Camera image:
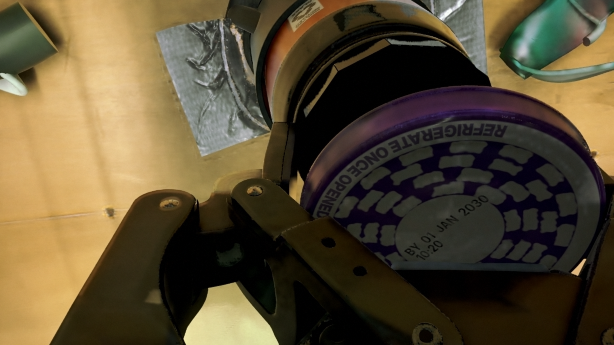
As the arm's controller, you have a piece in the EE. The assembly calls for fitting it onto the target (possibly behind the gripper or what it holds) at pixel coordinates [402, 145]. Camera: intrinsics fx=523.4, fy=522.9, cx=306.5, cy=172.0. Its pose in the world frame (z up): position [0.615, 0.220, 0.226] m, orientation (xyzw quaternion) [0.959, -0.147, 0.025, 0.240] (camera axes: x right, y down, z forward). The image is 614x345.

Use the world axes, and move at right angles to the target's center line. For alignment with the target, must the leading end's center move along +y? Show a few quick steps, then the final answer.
Move right ≈ 0.1 mm, along [0.96, -0.27, 0.00]
Move toward the bottom of the picture ≈ -1.6 mm, along [-0.27, -0.96, 0.00]
y: 0.1 × -0.27 + -1.6 × -0.96 = 1.5 mm
Answer: yes

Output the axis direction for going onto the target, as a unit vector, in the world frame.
[0.00, 0.00, -1.00]

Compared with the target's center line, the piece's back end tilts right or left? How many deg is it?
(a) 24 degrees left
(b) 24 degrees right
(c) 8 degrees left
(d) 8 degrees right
c

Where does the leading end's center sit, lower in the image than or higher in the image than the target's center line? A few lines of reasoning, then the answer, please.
Leading end at (442, 210), target at (402, 145)
Gap along the axis ≈ 33.6 mm
Pushed straight on, it lands at (402, 150)
Its miss has a component of 4.9 px toward the bottom of the picture
Scale that way ≈ 3.15 px/mm
Offset = 4.9 / 3.15 = 1.6 mm
Answer: lower

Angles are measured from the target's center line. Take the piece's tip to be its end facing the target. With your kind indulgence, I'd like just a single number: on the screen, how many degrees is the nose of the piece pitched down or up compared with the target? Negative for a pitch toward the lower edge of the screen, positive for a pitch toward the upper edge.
+11°

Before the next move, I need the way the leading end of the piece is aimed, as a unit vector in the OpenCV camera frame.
[0.01, -0.62, 0.78]

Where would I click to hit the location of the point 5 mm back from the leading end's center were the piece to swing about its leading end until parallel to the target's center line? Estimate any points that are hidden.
(449, 221)

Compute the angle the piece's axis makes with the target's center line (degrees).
14
